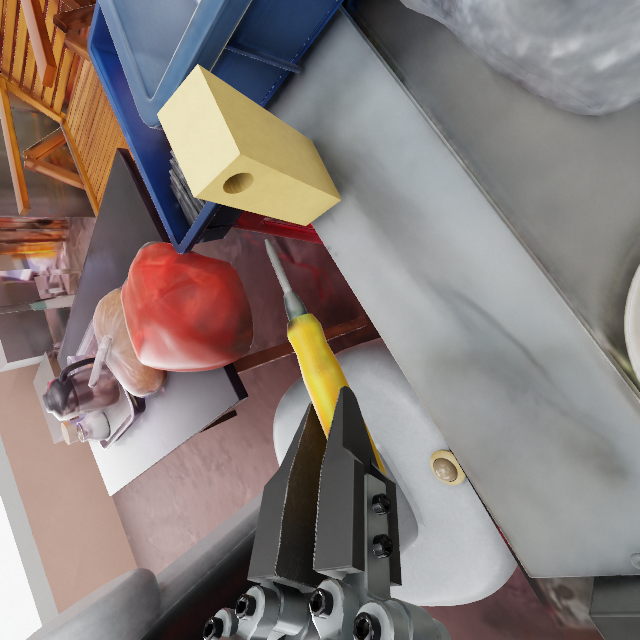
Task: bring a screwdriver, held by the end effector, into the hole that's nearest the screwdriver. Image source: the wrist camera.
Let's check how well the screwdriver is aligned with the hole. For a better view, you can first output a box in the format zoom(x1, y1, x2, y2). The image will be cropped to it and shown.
zoom(160, 130, 360, 330)
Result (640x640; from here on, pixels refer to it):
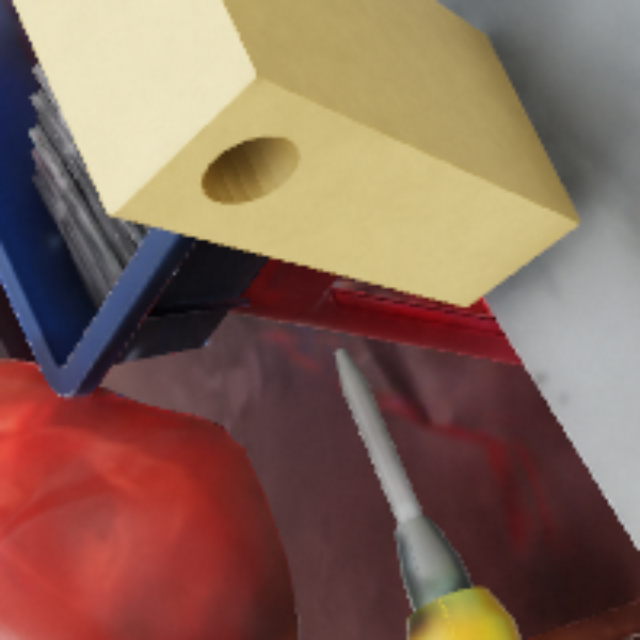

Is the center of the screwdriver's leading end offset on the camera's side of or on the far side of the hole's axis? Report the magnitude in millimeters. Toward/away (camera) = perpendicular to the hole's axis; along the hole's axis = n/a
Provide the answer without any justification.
Camera's side, 4.0 mm

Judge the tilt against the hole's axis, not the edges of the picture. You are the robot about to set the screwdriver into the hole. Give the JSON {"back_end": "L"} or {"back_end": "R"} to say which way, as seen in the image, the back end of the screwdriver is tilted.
{"back_end": "L"}

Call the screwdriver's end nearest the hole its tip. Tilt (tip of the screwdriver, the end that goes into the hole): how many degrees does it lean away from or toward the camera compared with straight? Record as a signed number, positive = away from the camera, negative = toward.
5°
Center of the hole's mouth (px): (251, 171)
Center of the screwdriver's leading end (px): (340, 351)
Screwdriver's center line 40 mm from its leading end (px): (453, 621)
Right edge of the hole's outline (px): (299, 149)
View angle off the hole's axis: 59°
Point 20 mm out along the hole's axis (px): (308, 294)
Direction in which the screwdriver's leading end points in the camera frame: [-0.38, -0.89, 0.23]
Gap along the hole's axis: 31.2 mm
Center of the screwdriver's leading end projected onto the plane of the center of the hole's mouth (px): (248, 154)
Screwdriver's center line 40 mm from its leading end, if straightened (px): (467, 621)
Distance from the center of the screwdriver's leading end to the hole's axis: 4.0 mm
